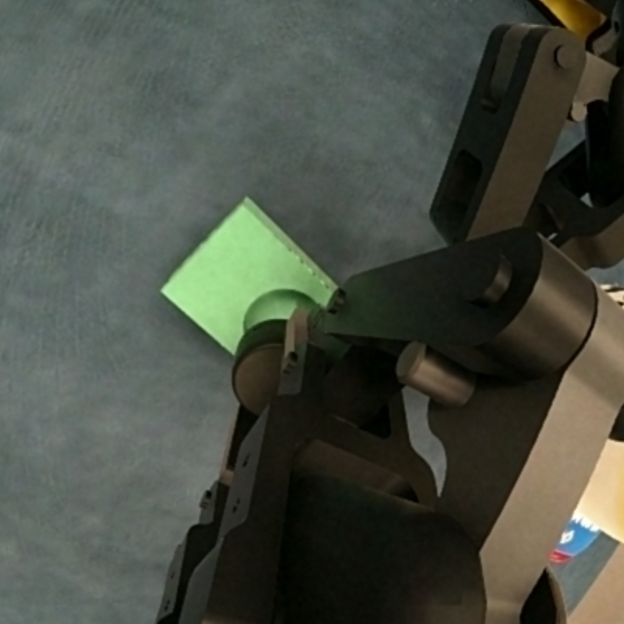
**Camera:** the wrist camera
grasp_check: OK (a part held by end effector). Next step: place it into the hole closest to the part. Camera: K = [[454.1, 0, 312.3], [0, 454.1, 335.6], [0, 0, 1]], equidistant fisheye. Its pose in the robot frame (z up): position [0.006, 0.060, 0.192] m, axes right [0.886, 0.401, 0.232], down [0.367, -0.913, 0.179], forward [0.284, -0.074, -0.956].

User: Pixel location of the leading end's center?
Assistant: (278, 358)
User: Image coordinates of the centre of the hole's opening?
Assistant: (284, 327)
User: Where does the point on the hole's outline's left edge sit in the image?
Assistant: (242, 328)
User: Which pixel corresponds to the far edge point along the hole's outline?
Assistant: (284, 363)
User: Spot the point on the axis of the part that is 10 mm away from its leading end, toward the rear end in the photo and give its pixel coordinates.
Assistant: (278, 373)
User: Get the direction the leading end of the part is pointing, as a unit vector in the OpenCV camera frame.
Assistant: [-0.05, -0.43, 0.90]
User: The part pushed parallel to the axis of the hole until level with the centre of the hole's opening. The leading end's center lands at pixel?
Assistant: (278, 331)
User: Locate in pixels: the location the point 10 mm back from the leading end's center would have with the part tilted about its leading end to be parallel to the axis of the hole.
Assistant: (278, 373)
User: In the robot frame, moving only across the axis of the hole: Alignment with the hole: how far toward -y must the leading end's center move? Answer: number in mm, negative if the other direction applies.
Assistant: -2.2
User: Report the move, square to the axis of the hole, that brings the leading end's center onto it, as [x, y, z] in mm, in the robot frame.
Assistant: [1.2, 2.2, 0.7]
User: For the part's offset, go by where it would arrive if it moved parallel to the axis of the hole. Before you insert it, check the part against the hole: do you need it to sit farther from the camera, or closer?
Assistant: Closer
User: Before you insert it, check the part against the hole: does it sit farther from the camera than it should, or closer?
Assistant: Farther
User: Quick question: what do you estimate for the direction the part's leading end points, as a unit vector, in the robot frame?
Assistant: [0.05, 0.31, -0.95]
